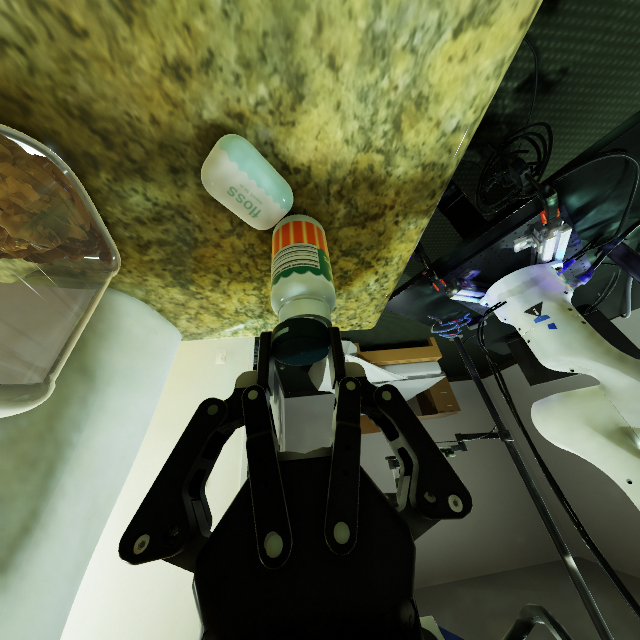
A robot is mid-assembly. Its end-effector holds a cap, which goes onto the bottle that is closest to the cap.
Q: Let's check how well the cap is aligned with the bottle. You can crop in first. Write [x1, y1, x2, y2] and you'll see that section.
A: [250, 260, 360, 370]
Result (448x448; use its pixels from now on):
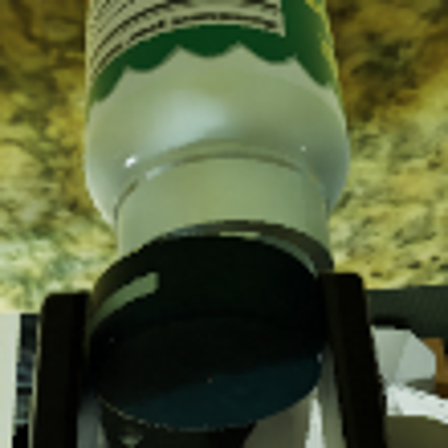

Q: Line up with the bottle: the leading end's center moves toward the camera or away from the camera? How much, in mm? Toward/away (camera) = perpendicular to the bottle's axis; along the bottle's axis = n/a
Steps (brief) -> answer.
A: Leading end at [205, 305], bottle at [227, 282]
Gap along the axis ≈ 3.2 mm
Pushed straight on, it lands at [204, 290]
Its miss has a component of 6.1 px away from the camera
Scale that way ≈ 2.84 px/mm
Offset = 6.1 / 2.84 = 2.1 mm
Answer: toward, 2.1 mm

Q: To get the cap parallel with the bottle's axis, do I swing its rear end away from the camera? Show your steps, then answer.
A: If it were straight, the cap would be seen about 61° from end-on
It's seen about 55° from end-on
Its rear end leans 61 - 55 = 6° toward the camera, so its leading end points away from the camera
Answer: yes

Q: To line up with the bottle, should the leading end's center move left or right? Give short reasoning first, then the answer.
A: Leading end at [205, 305], bottle at [227, 282]
Gap along the axis ≈ 3.2 mm
Pushed straight on, it lands at [204, 290]
Its miss has a component of 23.3 px left
Scale that way ≈ 5.66 px/mm
Offset = 23.3 / 5.66 = 4.1 mm
Answer: right

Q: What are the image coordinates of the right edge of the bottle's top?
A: [335, 273]

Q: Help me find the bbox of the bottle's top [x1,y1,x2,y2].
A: [117, 220, 334, 332]

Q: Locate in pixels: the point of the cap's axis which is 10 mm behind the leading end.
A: [208, 354]

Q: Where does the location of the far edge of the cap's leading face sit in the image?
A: [211, 365]

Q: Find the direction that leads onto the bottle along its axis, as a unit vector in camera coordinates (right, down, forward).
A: [-0.11, -0.84, 0.54]

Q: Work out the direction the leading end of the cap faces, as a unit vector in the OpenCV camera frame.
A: [-0.09, -0.78, 0.62]

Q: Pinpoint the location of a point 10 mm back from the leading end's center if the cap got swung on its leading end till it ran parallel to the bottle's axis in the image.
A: [209, 357]
